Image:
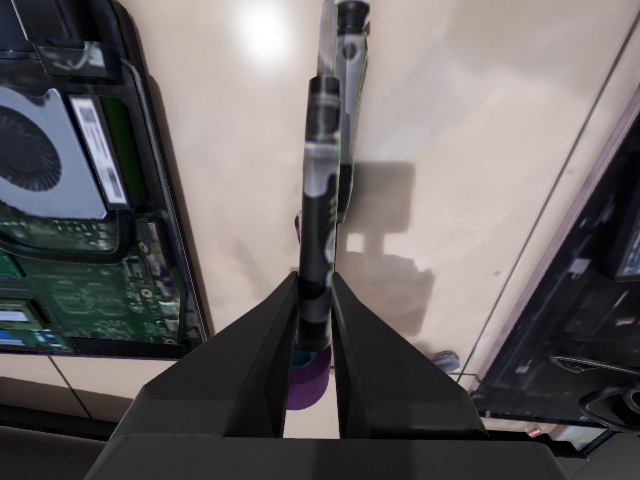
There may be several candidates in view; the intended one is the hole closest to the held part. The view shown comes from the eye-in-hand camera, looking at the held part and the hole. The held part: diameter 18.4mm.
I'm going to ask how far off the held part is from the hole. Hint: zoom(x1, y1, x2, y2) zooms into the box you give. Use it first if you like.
zoom(170, 220, 380, 430)
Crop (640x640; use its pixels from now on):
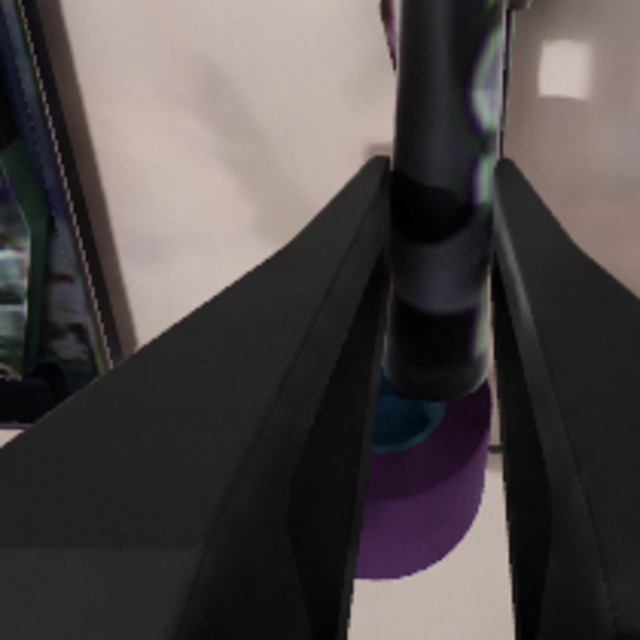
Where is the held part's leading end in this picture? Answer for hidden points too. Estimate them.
(436, 367)
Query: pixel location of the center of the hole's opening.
(385, 395)
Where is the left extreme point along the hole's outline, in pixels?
(330, 394)
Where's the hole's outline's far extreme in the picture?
(388, 351)
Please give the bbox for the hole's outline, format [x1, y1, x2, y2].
[331, 351, 439, 445]
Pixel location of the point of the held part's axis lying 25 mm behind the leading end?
(441, 243)
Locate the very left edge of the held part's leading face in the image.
(383, 367)
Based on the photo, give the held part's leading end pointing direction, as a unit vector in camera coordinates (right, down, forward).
[-0.05, 0.95, 0.32]
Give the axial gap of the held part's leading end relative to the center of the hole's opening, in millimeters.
8
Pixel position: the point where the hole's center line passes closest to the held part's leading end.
(386, 362)
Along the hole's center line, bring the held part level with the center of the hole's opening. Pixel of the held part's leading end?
(434, 400)
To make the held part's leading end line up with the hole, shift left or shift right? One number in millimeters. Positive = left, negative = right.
9
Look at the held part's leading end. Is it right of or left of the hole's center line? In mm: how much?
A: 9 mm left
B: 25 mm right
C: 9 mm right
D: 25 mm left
C
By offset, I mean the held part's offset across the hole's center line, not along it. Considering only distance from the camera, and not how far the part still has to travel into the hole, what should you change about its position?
Move it farther from the camera
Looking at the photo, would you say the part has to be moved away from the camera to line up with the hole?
Yes
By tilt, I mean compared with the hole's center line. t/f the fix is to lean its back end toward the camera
true
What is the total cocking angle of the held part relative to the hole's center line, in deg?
7.4
